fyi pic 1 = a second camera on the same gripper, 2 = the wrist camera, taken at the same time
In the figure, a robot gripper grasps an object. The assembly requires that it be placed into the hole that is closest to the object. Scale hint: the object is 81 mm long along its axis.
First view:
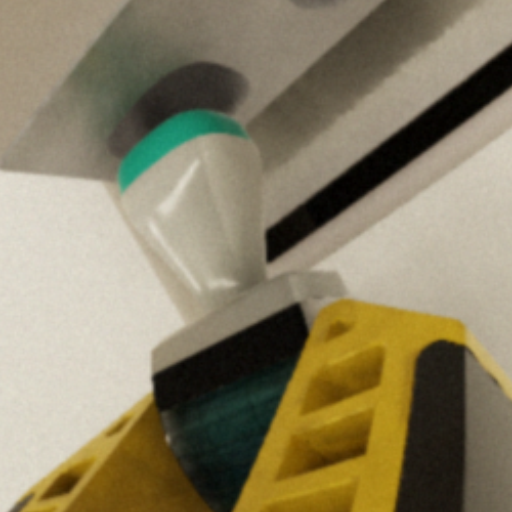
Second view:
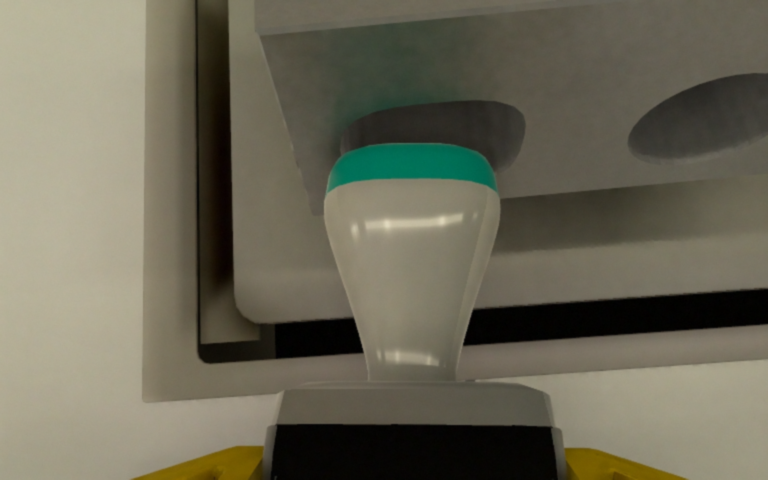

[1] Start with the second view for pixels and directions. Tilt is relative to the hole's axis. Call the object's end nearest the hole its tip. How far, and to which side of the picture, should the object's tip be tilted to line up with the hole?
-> 5° to the left
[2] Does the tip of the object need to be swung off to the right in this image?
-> No.
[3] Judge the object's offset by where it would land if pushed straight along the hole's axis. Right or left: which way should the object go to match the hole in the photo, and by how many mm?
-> Right, 4 mm
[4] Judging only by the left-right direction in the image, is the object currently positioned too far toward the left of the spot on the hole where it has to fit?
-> Yes
